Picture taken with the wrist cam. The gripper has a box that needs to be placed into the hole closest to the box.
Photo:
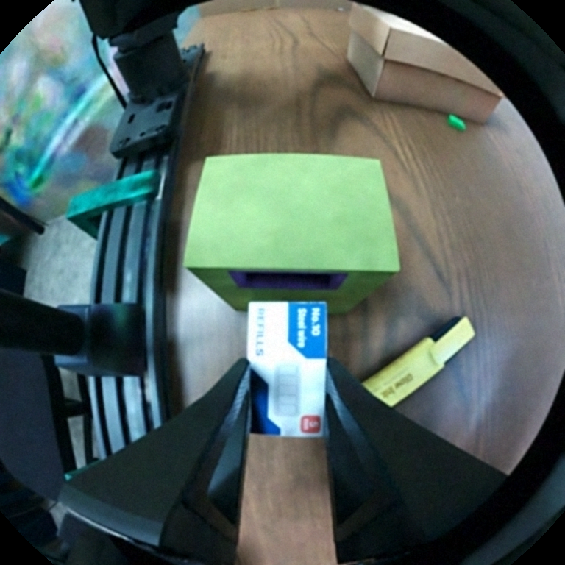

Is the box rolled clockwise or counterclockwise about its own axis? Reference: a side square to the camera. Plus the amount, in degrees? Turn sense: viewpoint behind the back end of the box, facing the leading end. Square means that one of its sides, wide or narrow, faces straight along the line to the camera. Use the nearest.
Counterclockwise, 5.2°
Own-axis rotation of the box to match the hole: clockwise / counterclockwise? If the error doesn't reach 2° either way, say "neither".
Clockwise
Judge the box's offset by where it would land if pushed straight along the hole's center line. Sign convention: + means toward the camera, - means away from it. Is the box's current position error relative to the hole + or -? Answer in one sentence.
The error is -.
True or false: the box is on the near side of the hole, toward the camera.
False
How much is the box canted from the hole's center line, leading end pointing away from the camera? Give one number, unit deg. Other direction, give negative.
-3.3
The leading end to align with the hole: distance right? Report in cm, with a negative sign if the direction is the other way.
0.0
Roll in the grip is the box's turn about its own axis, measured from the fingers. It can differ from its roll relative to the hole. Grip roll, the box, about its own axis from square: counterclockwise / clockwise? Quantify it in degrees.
Counterclockwise, 6.7°
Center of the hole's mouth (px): (287, 281)
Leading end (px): (288, 304)
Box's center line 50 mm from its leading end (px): (286, 423)
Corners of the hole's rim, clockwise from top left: (236, 272), (339, 274), (330, 288), (245, 287)
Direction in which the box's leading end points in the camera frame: [0.02, -0.97, 0.23]
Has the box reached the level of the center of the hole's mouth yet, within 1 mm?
No
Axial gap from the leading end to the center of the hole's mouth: 0.6 cm
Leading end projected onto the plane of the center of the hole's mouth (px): (289, 290)
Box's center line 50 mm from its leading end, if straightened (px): (285, 425)
